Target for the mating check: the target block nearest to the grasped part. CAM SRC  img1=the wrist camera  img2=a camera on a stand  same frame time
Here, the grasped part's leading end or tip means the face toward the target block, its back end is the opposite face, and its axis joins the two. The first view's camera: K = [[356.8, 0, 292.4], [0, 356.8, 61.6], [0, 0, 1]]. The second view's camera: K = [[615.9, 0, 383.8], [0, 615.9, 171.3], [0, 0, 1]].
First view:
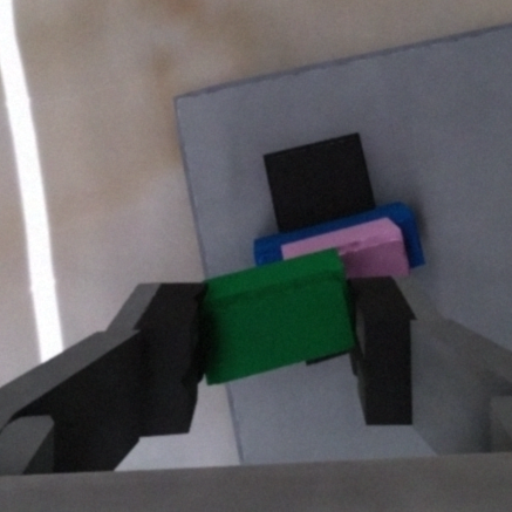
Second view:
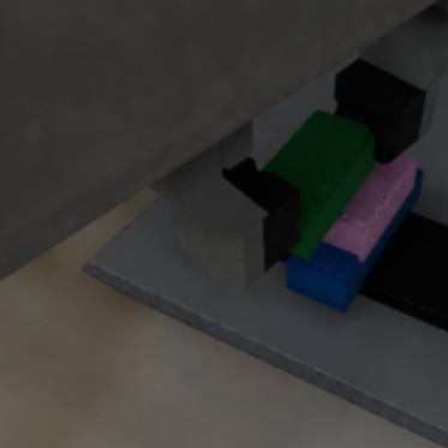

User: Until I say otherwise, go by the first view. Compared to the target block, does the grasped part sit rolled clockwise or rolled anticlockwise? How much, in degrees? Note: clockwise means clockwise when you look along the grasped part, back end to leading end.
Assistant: Anticlockwise, 1°

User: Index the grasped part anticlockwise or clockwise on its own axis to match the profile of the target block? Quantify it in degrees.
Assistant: Clockwise, 1°

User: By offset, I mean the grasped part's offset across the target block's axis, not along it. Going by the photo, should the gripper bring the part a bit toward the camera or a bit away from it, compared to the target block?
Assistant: A bit away from the camera, 6.1 mm.

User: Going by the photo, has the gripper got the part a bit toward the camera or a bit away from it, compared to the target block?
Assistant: A bit toward the camera, 6.1 mm.

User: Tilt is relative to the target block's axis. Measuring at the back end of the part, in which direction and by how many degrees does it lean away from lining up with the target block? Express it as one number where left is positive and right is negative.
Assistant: +4°

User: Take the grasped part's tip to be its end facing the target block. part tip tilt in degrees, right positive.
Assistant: 4

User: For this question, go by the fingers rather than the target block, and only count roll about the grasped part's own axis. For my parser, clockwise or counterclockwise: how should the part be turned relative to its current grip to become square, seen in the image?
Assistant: clockwise

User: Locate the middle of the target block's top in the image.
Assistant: (352, 279)

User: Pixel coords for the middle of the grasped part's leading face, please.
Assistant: (276, 298)

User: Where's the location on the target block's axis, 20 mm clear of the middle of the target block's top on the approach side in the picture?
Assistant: (379, 330)

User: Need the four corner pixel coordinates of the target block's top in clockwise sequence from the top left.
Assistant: (289, 267), (400, 236), (413, 291), (300, 324)

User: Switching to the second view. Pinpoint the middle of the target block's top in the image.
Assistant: (365, 176)

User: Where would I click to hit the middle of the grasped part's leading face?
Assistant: (312, 195)

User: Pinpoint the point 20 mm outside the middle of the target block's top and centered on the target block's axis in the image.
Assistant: (372, 108)

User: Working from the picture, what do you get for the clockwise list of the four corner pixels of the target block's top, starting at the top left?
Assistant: (366, 137), (414, 154), (364, 224), (309, 202)

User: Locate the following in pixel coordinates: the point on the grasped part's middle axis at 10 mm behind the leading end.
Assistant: (311, 161)

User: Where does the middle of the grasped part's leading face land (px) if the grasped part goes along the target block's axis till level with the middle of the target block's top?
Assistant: (311, 217)

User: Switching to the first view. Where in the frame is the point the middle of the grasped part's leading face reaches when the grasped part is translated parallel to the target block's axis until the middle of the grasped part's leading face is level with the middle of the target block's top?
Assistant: (275, 283)

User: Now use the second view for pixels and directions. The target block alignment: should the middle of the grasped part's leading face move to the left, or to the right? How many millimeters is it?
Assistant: Right, 11.9 mm
